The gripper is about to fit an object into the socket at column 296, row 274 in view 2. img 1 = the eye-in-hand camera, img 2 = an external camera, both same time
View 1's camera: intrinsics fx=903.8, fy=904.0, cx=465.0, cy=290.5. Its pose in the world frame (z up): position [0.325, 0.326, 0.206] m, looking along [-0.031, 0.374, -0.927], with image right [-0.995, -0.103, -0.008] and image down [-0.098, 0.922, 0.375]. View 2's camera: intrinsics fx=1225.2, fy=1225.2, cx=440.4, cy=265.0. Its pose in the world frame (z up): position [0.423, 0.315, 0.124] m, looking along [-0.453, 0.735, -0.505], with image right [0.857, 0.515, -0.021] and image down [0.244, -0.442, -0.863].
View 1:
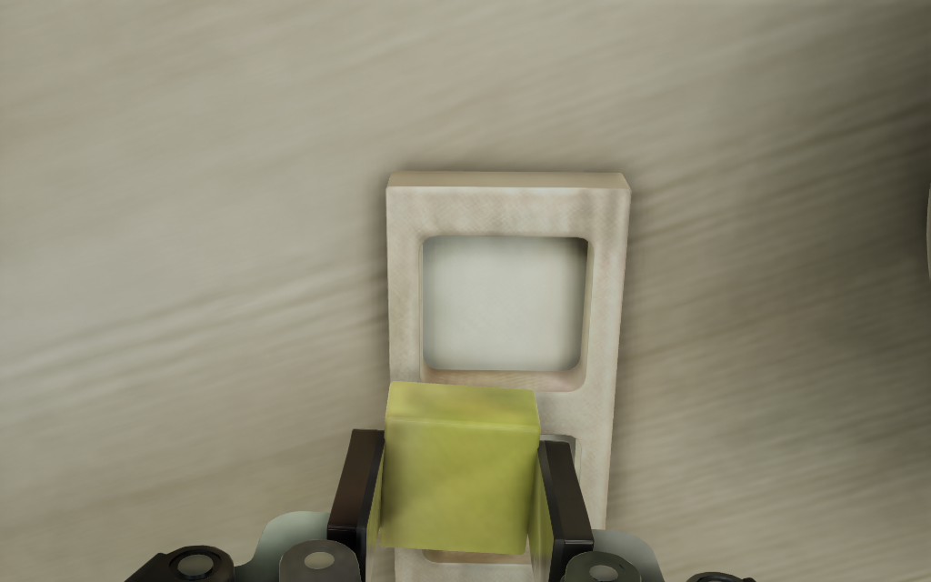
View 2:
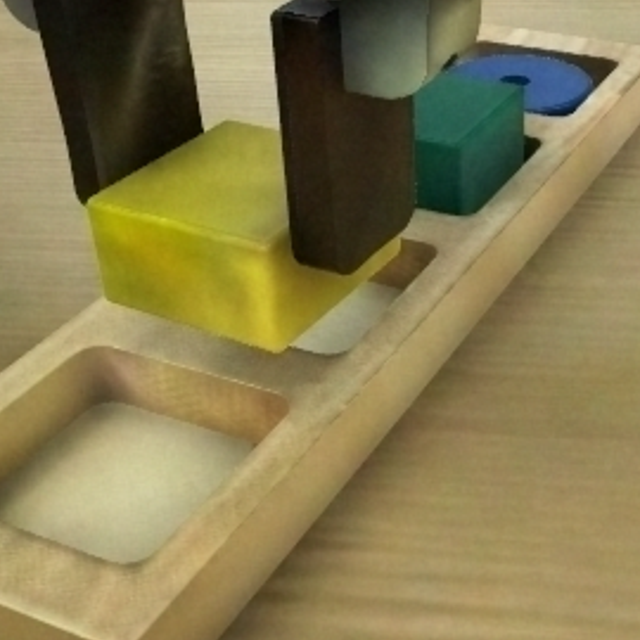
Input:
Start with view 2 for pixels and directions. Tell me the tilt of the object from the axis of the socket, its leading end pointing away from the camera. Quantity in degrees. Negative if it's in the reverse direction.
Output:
-1
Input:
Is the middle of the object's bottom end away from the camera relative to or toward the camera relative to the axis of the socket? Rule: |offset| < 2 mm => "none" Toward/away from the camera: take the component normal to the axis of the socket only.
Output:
Toward
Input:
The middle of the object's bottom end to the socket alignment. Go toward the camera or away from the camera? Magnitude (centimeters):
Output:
2.72 cm away
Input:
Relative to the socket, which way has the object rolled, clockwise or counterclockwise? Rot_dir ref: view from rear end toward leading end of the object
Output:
Clockwise
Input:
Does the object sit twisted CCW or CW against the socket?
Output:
It sits twisted 4° CW.
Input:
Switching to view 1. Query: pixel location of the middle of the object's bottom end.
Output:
(457, 446)
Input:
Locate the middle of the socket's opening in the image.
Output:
(499, 501)
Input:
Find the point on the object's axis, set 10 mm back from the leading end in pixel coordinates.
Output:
(457, 471)
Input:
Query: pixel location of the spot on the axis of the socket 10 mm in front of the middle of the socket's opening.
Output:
(500, 525)
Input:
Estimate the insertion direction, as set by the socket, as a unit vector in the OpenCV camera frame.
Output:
[0.01, -0.37, 0.93]
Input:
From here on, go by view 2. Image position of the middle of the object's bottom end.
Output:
(257, 277)
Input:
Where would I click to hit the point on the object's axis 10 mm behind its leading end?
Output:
(249, 217)
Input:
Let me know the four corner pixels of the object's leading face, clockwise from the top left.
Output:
(102, 303), (238, 211), (404, 252), (279, 358)
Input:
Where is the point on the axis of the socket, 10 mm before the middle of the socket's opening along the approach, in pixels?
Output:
(291, 223)
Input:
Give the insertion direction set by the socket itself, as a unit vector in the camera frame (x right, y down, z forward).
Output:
[0.02, 0.86, 0.50]
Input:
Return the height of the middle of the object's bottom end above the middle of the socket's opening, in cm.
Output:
1.61
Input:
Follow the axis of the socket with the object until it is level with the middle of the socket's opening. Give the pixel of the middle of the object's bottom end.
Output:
(267, 365)
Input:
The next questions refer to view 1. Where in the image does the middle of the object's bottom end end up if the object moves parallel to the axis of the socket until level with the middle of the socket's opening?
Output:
(458, 411)
